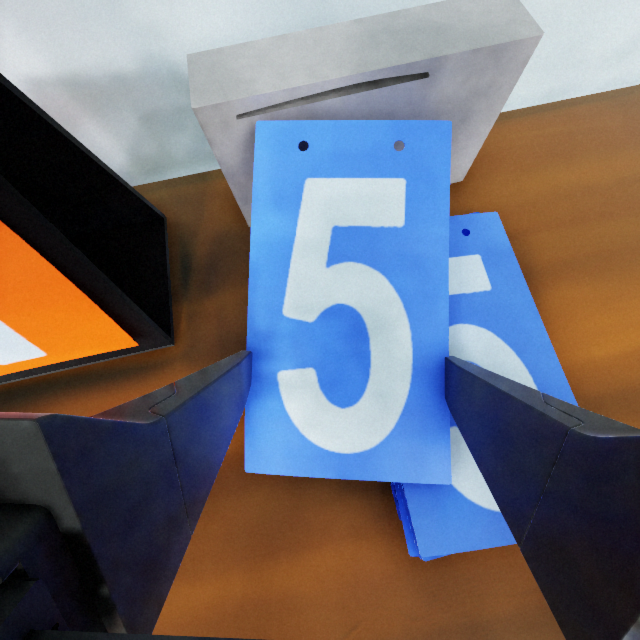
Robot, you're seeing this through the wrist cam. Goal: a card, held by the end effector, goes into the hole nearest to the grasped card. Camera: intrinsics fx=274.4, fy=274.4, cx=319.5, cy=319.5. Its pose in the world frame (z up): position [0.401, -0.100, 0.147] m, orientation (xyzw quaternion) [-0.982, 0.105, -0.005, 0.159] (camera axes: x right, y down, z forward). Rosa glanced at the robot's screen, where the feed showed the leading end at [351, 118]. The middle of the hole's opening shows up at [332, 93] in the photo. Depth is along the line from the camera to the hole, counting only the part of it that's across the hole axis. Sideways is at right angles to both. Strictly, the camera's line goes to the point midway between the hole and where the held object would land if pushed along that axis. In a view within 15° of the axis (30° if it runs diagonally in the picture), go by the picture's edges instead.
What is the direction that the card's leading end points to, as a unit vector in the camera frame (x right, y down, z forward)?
[0.02, -1.00, 0.05]

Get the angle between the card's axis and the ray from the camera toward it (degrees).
51

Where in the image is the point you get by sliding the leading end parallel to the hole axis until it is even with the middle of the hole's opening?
[343, 96]

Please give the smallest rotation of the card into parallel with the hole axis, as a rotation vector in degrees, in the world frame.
[-15, 0, 13]

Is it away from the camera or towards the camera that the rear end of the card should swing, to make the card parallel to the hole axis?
towards

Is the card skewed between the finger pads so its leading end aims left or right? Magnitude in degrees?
0°

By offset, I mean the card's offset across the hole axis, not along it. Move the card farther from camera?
No

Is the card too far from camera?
Yes

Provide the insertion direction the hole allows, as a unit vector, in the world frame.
[0.00, 1.00, 0.00]

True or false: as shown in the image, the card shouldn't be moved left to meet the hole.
False

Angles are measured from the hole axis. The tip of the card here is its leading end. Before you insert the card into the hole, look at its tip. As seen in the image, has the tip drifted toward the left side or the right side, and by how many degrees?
The right side, 18 degrees

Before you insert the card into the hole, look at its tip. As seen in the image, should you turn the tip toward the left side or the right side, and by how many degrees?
The left side, 18 degrees

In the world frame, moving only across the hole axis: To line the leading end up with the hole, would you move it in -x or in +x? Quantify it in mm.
4.6 mm -x
